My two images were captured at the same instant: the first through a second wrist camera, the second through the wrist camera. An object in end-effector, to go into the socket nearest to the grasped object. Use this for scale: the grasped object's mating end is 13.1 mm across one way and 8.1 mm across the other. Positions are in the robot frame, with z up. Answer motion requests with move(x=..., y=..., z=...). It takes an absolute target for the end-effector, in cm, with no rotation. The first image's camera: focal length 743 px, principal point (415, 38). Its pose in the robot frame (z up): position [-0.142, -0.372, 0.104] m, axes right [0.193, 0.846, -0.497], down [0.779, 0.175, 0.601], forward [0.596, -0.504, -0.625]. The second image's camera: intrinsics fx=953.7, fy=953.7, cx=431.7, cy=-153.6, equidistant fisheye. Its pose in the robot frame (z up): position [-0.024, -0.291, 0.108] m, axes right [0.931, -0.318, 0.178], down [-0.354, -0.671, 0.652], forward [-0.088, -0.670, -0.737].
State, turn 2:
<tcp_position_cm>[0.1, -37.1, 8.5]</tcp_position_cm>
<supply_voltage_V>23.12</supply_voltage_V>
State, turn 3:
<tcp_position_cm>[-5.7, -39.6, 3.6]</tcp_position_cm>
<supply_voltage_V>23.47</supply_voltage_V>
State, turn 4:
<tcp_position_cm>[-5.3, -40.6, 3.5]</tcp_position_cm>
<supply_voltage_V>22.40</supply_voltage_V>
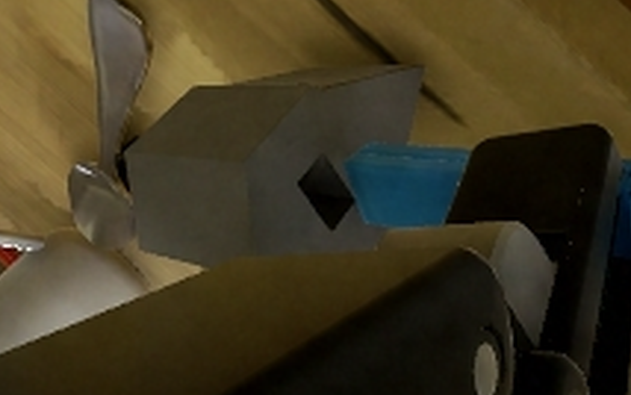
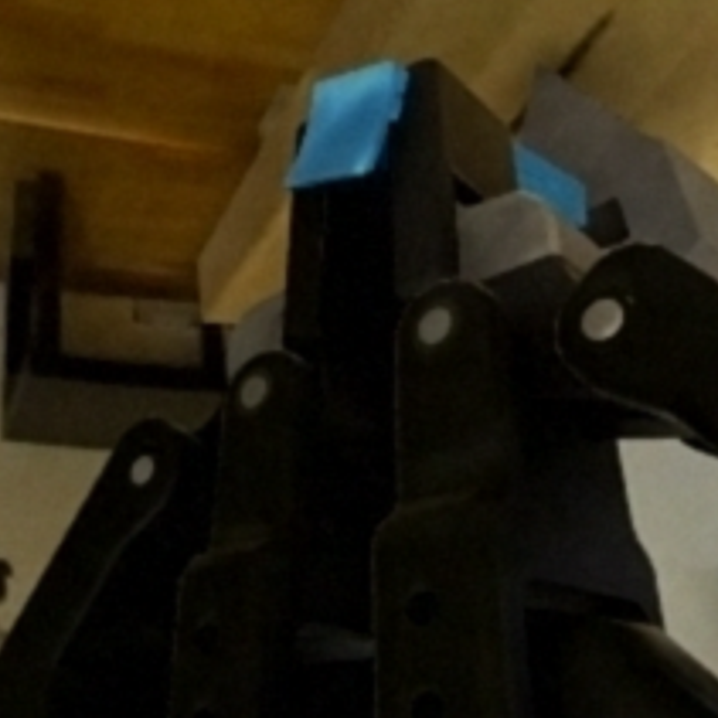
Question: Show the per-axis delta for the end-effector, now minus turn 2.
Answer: [-5.4, -3.5, -5.0]
